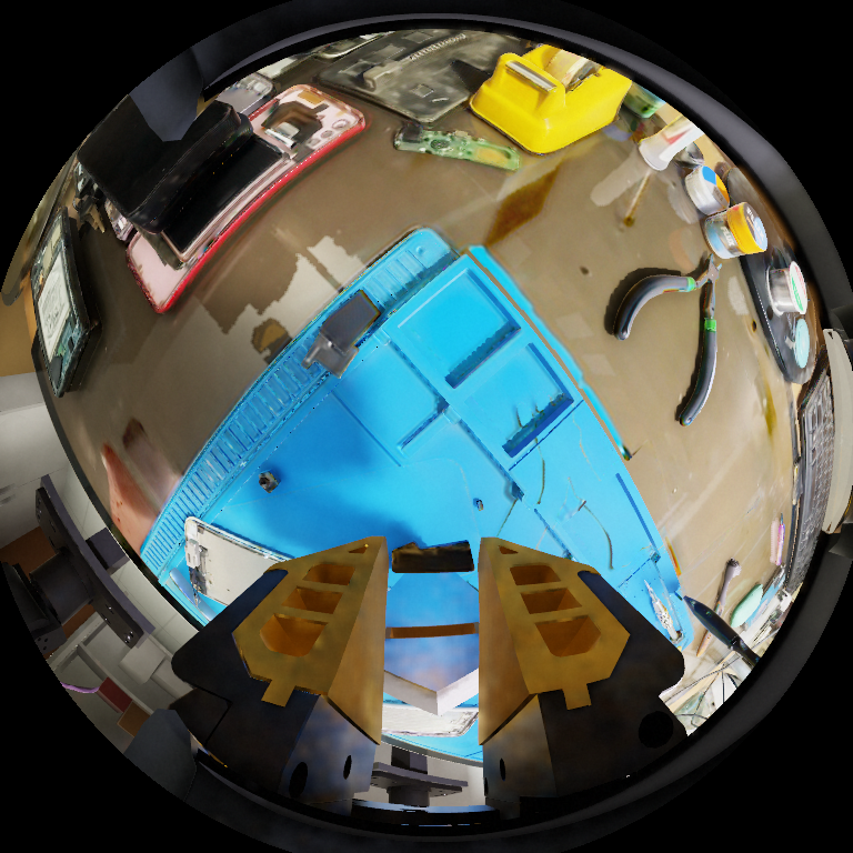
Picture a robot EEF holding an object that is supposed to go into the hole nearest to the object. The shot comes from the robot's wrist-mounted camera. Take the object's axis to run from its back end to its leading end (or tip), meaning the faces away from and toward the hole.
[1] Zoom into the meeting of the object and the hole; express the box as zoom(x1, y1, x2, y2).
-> zoom(360, 490, 520, 650)
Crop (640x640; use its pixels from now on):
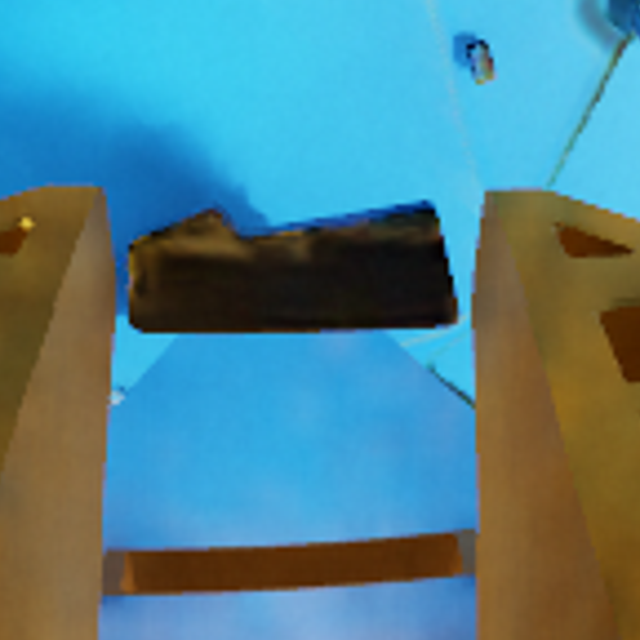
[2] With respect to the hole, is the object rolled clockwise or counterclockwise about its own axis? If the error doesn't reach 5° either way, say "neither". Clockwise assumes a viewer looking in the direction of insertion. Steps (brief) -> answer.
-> Across its leading end, its midline runs from (134, 328) to (455, 322)
Matched to the hole, that would run from (133, 332) to (454, 318)
So it's rolled about 3° clockwise
Answer: neither
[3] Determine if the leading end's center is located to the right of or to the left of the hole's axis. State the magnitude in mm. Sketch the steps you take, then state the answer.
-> Leading end at (294, 328), hole at (292, 566)
Gap along the axis ≈ 24.5 mm
Pushed straight in, it lands at (304, 527)
Its miss has a component of 14.1 px right
Scale that way ≈ 11.17 px/mm
Offset = 14.1 / 11.17 = 1.3 mm
Answer: Right, 1.3 mm
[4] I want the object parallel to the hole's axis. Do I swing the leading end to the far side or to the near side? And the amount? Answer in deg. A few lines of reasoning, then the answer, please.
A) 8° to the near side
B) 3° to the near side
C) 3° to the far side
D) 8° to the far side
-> If it were straight, the object would be seen about 52° from end-on
It's seen about 60° from end-on
Its back end leans 60 - 52 = 8° to the far side, so its leading end points to the near side
Answer: D
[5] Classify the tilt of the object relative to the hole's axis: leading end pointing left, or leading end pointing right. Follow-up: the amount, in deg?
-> Left, 1°
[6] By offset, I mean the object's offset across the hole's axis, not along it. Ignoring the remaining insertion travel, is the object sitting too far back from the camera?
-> Yes.
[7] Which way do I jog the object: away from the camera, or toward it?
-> toward
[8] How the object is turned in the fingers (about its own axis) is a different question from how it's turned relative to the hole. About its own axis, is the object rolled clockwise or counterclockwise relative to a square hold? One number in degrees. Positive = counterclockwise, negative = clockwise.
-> 0
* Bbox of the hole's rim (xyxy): [121, 532, 465, 592]
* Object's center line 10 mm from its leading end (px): (291, 220)
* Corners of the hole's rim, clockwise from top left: (124, 551), (456, 532), (465, 573), (121, 592)
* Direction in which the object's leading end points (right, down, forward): [0.03, 1.00, 0.05]
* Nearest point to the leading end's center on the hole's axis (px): (280, 368)
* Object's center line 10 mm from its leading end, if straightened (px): (290, 229)
